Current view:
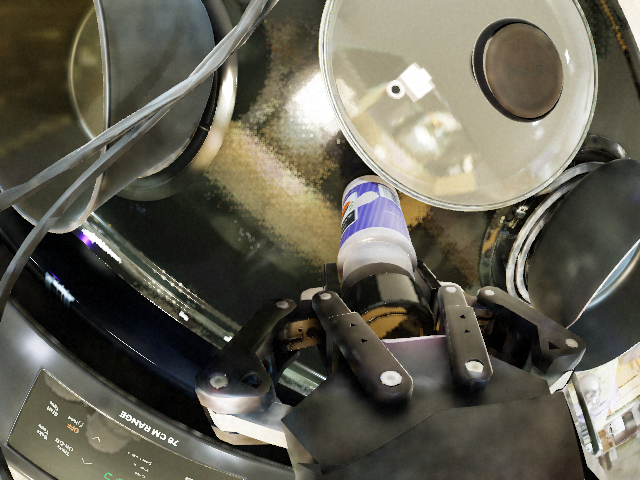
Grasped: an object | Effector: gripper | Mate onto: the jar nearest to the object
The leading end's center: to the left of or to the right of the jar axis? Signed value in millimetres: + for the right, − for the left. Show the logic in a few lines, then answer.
Leading end at (382, 308), jar at (378, 292)
Gap along the axis ≈ 5.2 mm
Pushed straight on, it lands at (381, 300)
Its miss has a component of 2.2 px to the right
Scale that way ≈ 1.94 px/mm
Offset = 2.2 / 1.94 = 1.1 mm
=> 1.1
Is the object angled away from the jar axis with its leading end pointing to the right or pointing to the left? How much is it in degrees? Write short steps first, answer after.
Leading end at (382, 308)
20 mm back along its center line: (389, 336)
If it were straight, that would be at (384, 339)
The difference has a component of 5.5 px to the right
At about 2.18 px/mm, that's 5.5 / 2.18 = 2.5 mm
Its rear end leans asin(2.5 / 20) = 7° that way, so its leading end points to the left
=> left, 7°
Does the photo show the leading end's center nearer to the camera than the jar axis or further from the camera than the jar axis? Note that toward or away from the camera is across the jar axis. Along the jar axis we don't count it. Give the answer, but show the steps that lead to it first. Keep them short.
Leading end at (382, 308), jar at (378, 292)
Gap along the axis ≈ 5.2 mm
Pushed straight on, it lands at (381, 300)
Its miss has a component of 8.8 px further from the camera
Scale that way ≈ 1.36 px/mm
Offset = 8.8 / 1.36 = 6.5 mm
=> further
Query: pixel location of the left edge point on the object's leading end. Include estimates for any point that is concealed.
(339, 314)
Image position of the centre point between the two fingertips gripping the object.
(372, 276)
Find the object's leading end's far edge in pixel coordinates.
(384, 336)
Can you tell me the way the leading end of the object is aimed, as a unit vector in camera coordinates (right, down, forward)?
[0.00, -0.47, 0.88]
